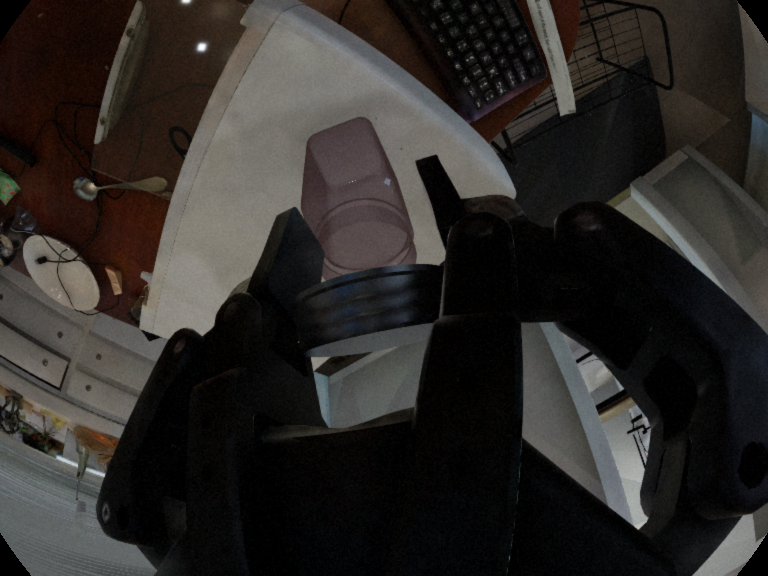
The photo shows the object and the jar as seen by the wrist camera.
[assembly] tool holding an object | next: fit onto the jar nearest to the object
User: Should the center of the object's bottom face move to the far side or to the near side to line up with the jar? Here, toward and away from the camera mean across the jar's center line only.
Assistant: Far side
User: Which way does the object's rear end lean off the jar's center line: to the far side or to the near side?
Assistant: Far side
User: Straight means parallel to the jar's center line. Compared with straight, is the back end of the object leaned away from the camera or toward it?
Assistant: Away from the camera
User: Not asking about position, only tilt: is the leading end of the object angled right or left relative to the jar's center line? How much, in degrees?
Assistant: 3° left
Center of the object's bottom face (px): [374, 297]
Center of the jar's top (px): [368, 262]
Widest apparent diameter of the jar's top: 100 px
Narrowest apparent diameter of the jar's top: 73 px
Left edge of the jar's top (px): [318, 269]
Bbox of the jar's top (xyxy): [317, 221, 416, 295]
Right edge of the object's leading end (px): [456, 281]
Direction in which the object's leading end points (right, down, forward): [-0.19, -0.94, 0.27]
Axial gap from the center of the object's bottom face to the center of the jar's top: 32.8 mm
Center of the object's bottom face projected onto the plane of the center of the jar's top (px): [364, 221]
